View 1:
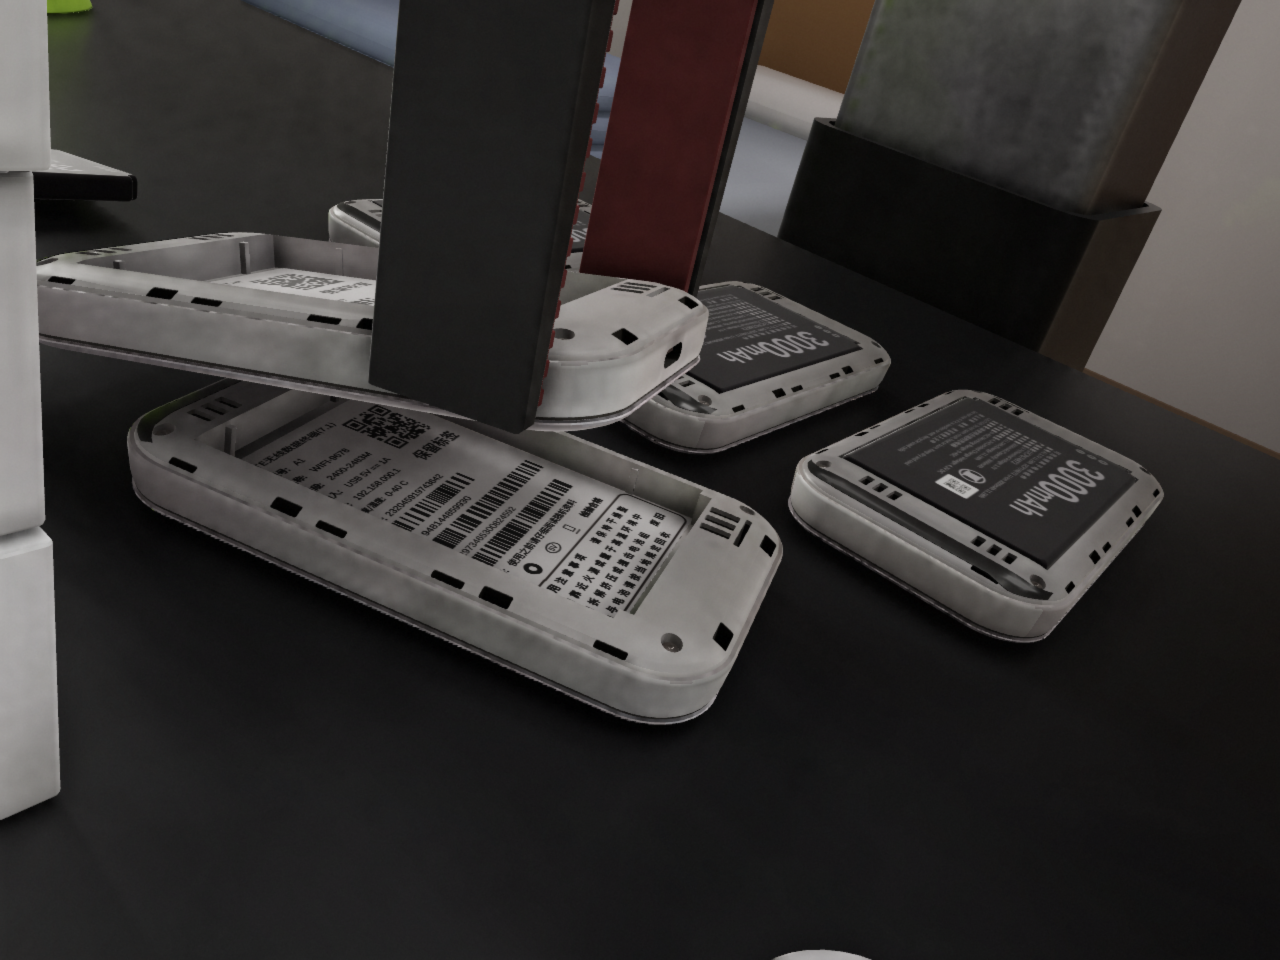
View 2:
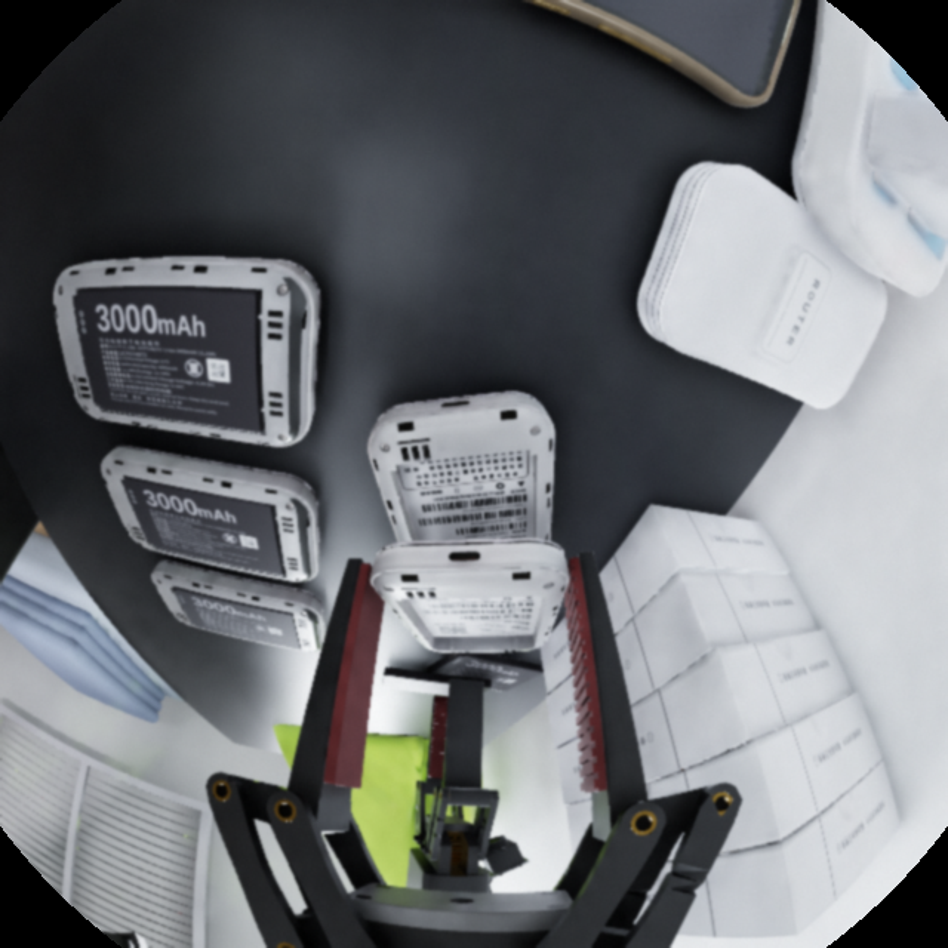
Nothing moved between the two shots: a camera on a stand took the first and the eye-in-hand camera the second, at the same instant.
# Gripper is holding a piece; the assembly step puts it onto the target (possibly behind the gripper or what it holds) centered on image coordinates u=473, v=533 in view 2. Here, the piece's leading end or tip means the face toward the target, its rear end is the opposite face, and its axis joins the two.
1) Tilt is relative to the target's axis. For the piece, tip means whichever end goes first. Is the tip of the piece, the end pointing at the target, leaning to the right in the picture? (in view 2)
Yes
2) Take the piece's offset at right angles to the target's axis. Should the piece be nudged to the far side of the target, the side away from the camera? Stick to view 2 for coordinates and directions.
No
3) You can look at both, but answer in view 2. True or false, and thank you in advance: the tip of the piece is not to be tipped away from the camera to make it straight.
False
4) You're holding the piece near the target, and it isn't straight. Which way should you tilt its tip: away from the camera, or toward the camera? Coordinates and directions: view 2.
away
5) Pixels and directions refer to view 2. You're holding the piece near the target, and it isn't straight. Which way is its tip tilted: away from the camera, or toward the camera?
toward
